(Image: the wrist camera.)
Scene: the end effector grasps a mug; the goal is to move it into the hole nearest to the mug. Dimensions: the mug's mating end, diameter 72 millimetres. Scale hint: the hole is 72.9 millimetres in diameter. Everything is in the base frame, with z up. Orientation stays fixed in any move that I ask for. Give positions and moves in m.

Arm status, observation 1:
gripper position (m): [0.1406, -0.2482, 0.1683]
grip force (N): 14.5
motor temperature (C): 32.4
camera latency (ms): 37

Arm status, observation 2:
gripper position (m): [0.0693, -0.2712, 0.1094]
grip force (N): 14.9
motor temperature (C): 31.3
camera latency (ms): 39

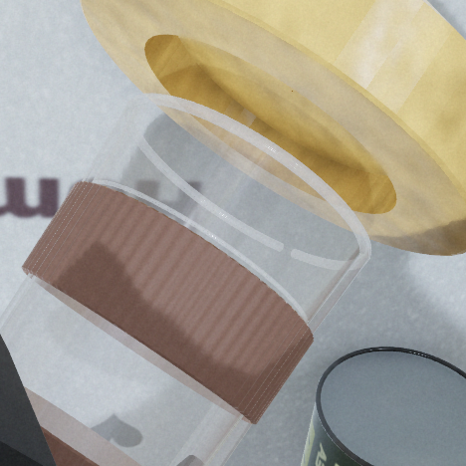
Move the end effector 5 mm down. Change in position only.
[0.0000, 0.0000, -0.0050]

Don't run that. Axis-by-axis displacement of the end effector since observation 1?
[-0.0713, -0.0230, -0.0589]
